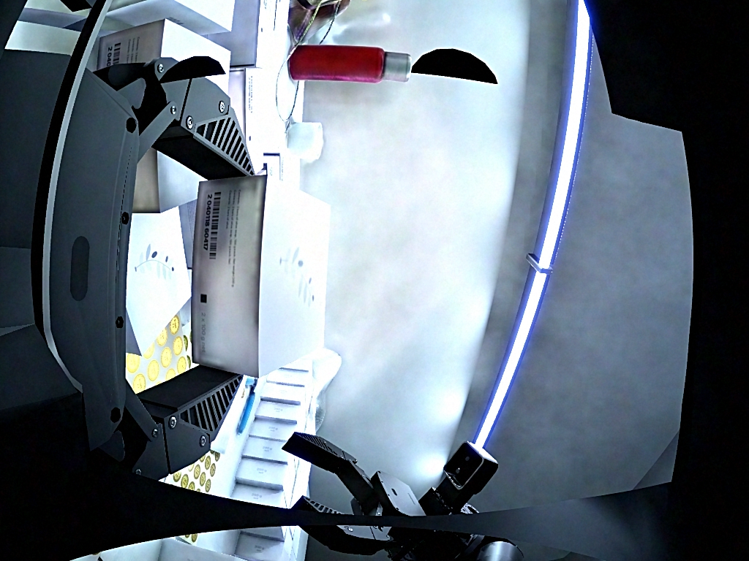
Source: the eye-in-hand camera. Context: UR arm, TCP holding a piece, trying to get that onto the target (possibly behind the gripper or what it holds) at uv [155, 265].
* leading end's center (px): (236,272)
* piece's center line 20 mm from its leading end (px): (262,274)
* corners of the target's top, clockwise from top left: (104,218), (176,182), (192,295), (142,357)
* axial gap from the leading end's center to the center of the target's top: 70.3 mm
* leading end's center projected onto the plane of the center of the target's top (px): (150,265)

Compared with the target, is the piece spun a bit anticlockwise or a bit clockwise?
clockwise

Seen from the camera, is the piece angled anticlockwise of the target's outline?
No

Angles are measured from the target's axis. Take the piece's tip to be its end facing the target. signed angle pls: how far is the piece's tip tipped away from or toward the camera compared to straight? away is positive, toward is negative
+15°

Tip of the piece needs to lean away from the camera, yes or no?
No

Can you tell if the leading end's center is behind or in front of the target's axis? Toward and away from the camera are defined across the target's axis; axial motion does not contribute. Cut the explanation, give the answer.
in front
